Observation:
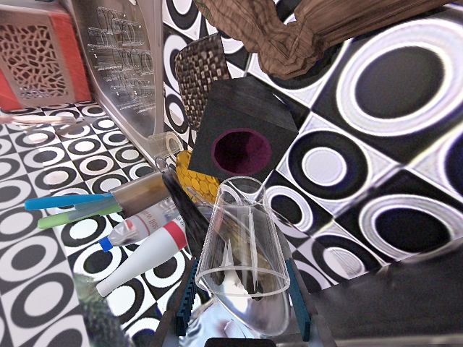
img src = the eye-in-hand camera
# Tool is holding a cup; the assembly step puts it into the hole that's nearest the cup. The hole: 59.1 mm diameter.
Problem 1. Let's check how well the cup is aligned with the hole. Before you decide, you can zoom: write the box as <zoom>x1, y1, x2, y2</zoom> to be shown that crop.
<zoom>110, 20, 380, 290</zoom>
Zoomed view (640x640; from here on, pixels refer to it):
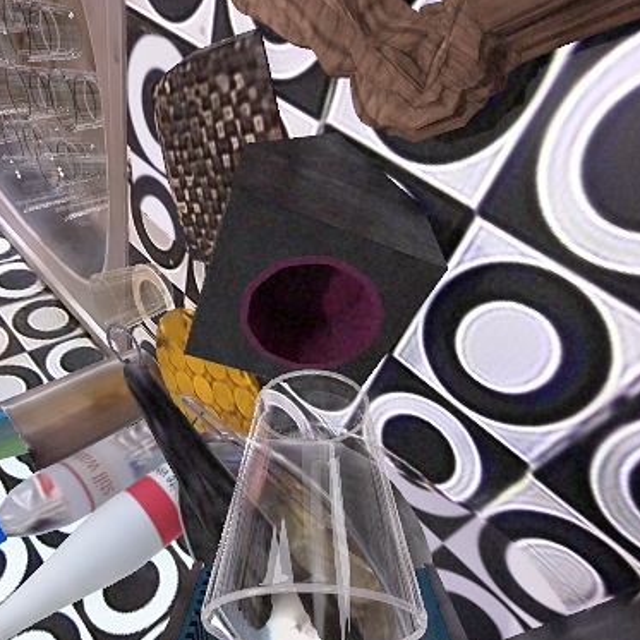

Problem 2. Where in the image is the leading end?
[312, 408]

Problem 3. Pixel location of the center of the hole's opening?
[310, 318]

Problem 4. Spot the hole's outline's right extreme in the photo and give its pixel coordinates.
[375, 318]

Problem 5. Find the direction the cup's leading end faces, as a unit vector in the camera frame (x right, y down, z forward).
[0.04, -0.70, 0.71]

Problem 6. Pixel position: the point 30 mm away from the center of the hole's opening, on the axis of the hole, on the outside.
[310, 363]

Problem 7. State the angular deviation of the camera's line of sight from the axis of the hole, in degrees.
38.1

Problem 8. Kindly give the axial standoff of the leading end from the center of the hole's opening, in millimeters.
31.9

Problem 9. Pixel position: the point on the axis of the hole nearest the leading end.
[310, 366]

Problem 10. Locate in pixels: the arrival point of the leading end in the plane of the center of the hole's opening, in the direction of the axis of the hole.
[312, 360]

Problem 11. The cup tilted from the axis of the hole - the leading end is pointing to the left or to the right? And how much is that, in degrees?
0.2° left

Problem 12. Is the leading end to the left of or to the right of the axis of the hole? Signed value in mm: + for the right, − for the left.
0.8

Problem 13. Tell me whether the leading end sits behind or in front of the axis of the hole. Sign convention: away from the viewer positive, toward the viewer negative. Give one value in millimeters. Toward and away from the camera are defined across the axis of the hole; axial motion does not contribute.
26.8

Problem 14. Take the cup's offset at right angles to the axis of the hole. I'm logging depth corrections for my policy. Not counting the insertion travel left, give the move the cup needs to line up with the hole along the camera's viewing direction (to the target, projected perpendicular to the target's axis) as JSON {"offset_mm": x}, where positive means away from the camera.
{"offset_mm": -26.8}

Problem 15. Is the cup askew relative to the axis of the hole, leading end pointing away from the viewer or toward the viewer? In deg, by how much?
0.4° toward

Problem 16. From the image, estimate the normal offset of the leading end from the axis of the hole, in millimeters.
26.8
